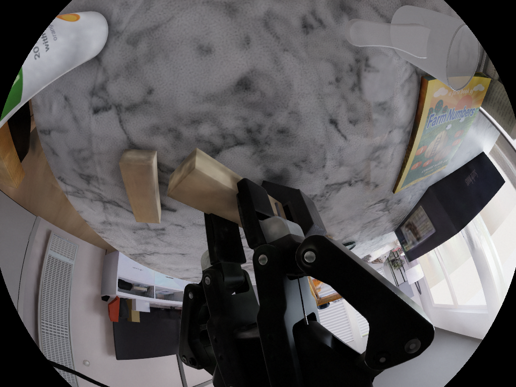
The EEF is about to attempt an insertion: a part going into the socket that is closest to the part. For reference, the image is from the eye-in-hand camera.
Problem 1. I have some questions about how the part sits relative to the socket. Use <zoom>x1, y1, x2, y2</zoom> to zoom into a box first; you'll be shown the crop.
<zoom>120, 120, 300, 300</zoom>
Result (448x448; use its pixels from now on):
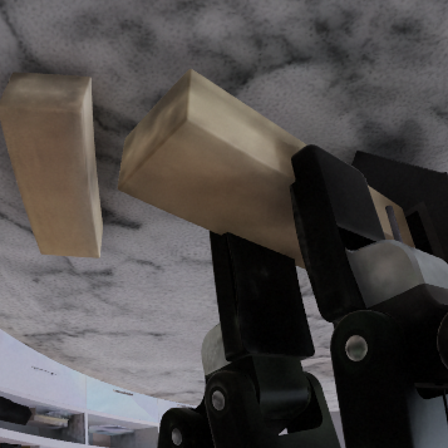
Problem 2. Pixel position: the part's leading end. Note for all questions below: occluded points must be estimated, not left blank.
(375, 247)
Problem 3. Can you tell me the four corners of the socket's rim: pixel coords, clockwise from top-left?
(349, 251), (417, 210), (435, 258), (361, 298)
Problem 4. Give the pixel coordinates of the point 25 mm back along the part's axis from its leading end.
(319, 219)
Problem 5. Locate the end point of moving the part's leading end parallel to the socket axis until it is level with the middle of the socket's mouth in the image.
(382, 250)
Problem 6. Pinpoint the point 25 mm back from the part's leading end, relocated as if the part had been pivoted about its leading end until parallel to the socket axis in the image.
(320, 220)
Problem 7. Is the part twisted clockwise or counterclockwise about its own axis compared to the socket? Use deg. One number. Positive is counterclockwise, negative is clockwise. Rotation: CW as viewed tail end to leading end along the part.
0
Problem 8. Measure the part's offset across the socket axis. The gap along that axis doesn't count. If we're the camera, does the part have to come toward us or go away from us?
toward us
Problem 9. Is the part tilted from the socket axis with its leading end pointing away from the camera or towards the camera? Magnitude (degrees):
1 degree towards
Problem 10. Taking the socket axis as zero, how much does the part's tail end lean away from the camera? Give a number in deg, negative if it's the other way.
1
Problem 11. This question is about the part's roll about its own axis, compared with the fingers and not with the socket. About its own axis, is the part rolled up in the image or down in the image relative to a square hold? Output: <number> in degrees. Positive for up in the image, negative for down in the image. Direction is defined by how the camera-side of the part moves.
1
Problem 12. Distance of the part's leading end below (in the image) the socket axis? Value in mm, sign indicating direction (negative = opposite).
-0.1
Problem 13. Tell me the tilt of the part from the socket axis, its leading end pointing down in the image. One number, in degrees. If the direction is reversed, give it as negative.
1
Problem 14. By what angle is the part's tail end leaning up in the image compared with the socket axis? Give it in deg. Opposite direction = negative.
1
